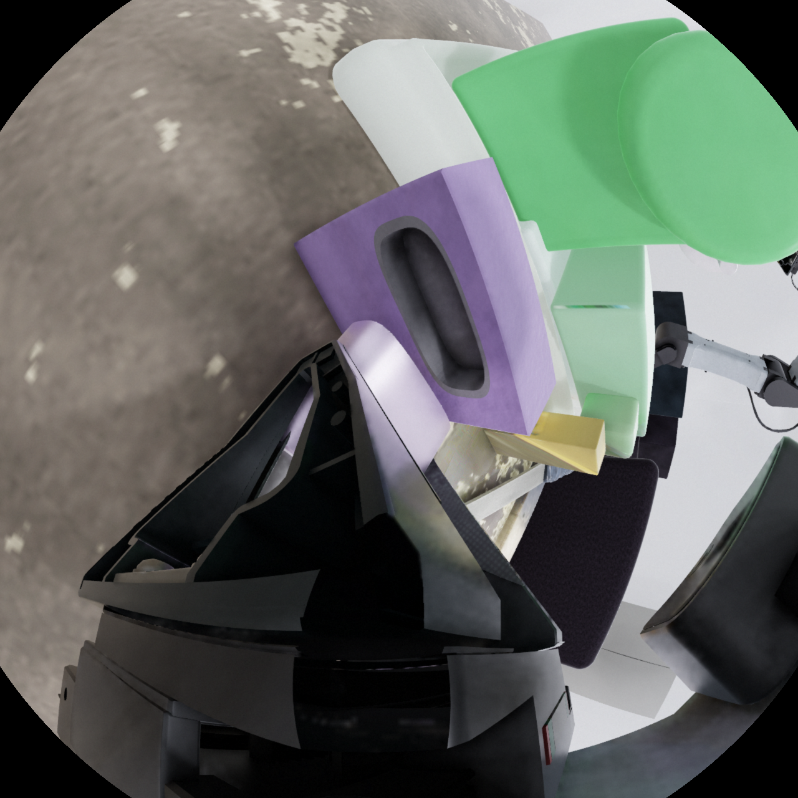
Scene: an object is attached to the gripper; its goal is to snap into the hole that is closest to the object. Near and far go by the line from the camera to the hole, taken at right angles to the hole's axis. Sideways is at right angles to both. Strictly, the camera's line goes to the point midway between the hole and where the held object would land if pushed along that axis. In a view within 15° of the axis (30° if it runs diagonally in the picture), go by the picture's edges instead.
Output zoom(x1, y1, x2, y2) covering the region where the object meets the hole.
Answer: zoom(270, 130, 610, 470)
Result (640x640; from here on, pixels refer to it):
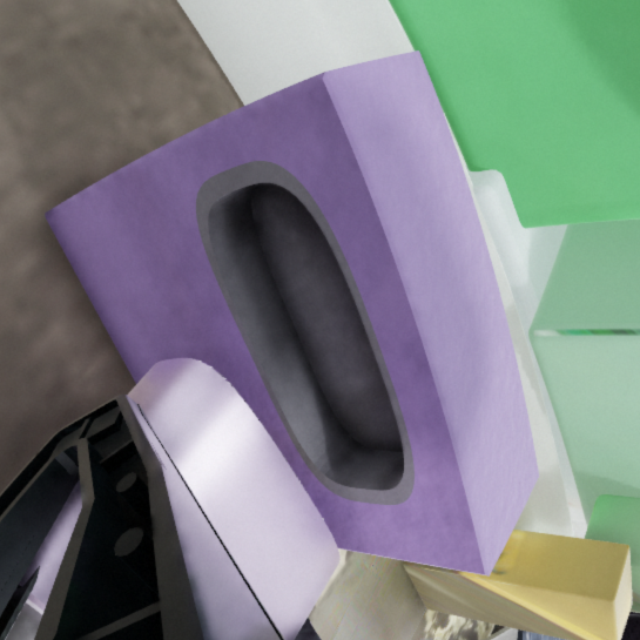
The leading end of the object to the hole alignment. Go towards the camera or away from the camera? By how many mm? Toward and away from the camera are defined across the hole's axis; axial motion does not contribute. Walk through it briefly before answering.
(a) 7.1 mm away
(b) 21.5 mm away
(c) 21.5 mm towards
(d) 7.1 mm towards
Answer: Leading end at [257, 467], hole at [310, 351]
Gap along the axis ≈ 8.9 mm
Pushed straight in, it lands at [285, 439]
Its miss has a component of 78.8 px away from the camera
Scale that way ≈ 3.66 px/mm
Offset = 78.8 / 3.66 = 21.5 mm
Final answer: c
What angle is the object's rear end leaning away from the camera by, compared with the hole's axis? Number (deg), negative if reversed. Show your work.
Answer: If it were straight, the object would be seen about 57° from end-on
It's seen about 62° from end-on
Its rear end leans 62 - 57 = 5° away from the camera, so its leading end points towards the camera
Final answer: 5
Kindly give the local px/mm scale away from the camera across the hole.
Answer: 4.3
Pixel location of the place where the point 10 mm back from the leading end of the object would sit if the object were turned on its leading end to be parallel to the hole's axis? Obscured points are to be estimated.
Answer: [224, 502]
